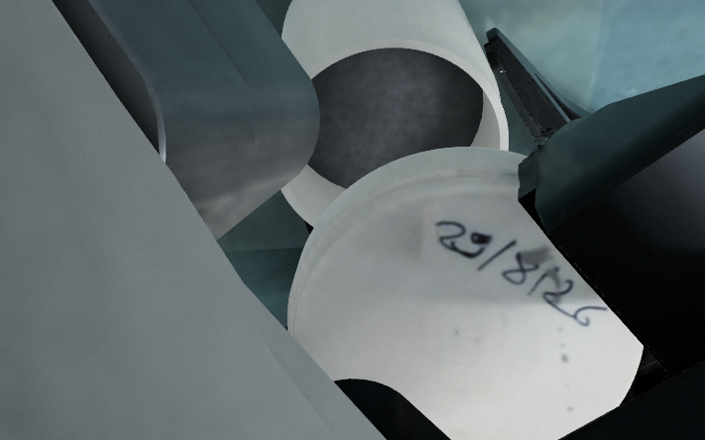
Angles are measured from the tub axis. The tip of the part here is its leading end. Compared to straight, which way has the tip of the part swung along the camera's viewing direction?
Away from the camera
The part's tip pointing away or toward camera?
away
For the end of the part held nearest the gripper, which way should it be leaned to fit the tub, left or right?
right
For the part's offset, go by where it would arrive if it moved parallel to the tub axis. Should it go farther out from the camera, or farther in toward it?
Farther in toward the camera, 12.0 mm.
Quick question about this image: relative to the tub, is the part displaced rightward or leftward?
It's displaced rightward.
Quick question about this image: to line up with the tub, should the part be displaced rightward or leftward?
It should be displaced leftward.
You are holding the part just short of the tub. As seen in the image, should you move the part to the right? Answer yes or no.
No
